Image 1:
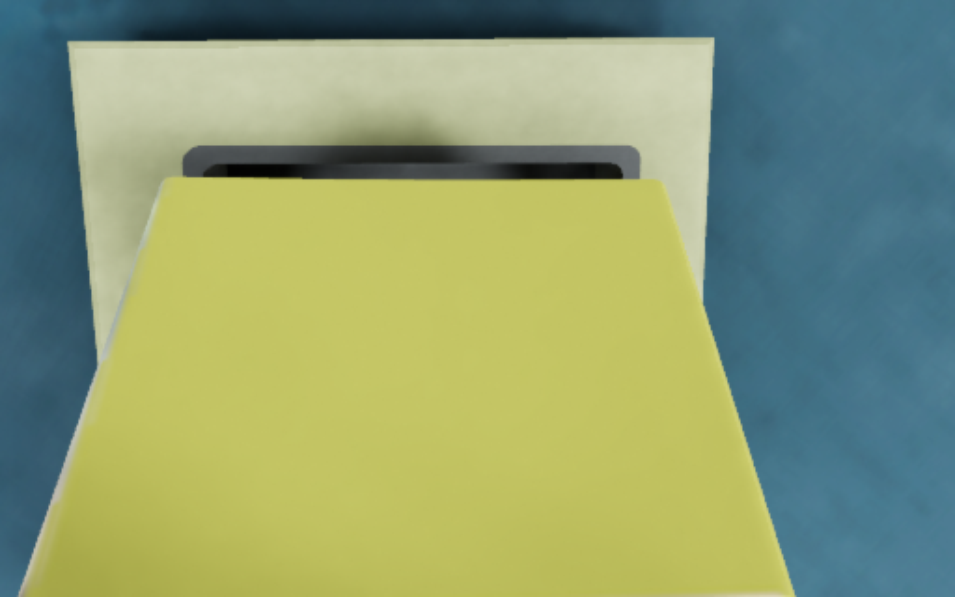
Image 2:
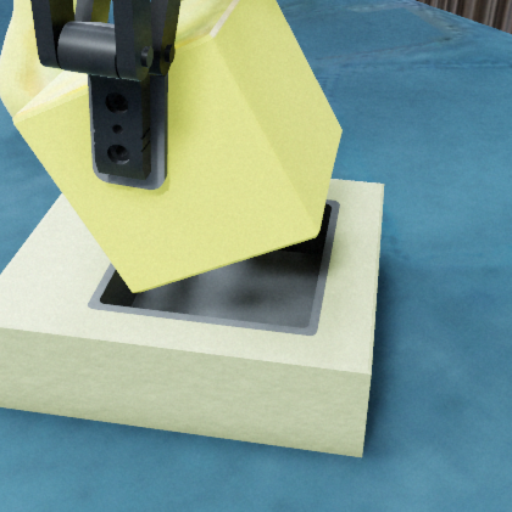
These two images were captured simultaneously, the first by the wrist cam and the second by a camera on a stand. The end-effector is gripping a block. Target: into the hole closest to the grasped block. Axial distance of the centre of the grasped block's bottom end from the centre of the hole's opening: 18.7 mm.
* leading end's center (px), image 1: (416, 349)
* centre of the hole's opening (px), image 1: (419, 361)
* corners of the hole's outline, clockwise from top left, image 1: (200, 164), (623, 158), (613, 538), (226, 553)
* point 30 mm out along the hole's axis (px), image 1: (422, 418)
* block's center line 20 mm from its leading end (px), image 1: (417, 444)
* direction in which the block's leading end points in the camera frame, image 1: [-0.05, -0.66, 0.75]
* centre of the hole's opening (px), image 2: (225, 248)
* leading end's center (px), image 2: (246, 208)
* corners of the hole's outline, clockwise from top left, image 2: (160, 186), (332, 204), (310, 329), (96, 303)
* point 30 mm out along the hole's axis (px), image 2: (224, 180)
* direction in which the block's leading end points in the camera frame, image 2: [0.43, 0.82, 0.37]
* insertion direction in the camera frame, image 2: [-0.02, 0.87, 0.50]
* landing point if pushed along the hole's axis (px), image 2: (246, 250)
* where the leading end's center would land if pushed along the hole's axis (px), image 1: (415, 320)
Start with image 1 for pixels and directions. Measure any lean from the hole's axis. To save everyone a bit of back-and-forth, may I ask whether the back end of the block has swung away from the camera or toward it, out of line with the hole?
Away
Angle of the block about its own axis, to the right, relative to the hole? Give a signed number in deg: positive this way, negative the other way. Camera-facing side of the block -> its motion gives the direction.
0
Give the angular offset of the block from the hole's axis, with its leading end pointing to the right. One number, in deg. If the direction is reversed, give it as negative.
2
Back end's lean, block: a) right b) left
b
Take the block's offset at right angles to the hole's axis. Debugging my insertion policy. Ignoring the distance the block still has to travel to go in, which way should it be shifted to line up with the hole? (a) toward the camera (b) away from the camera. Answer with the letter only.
b
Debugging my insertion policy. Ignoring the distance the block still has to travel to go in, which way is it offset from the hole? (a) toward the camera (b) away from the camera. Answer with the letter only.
a
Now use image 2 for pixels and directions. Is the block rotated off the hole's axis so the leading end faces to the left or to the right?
right
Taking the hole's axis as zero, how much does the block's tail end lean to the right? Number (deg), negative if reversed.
-27
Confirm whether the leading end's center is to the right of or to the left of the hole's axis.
right
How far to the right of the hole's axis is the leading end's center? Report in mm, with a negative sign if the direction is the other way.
7.6
